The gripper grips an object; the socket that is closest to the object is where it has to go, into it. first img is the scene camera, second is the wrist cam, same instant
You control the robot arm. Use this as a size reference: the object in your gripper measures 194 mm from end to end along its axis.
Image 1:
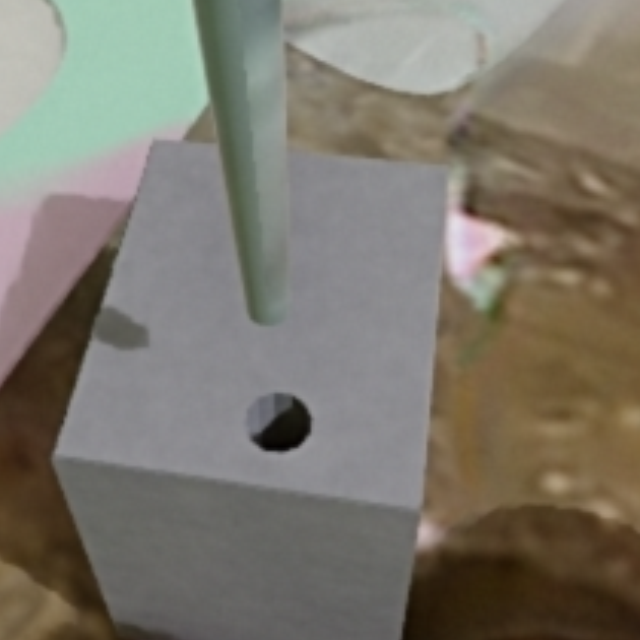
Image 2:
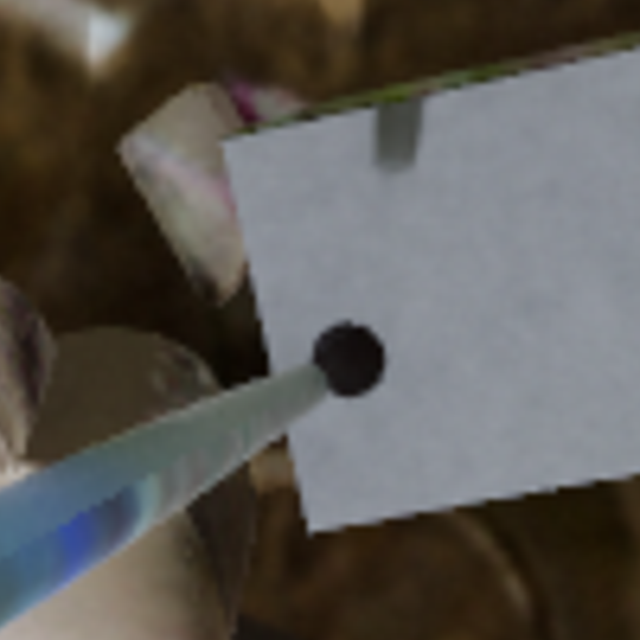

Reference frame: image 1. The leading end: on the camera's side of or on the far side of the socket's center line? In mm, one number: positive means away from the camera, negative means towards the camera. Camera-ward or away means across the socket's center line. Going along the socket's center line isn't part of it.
0.5
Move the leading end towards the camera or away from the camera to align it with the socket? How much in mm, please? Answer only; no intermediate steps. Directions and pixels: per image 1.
towards, 0.5 mm
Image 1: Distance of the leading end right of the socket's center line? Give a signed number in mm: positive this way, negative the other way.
-0.3
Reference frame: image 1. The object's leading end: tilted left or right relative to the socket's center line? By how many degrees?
right, 1 deg
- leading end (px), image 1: (268, 308)
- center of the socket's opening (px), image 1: (278, 422)
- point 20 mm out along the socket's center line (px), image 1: (271, 290)
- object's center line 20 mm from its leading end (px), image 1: (253, 127)
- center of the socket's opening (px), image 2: (348, 360)
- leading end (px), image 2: (306, 386)
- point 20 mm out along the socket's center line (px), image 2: (292, 398)
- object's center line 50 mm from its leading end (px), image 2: (125, 495)
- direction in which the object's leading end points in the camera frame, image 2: [0.27, -0.13, 0.95]
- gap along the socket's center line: 16.9 mm
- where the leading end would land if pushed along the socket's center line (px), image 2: (353, 354)
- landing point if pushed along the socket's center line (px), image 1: (274, 416)
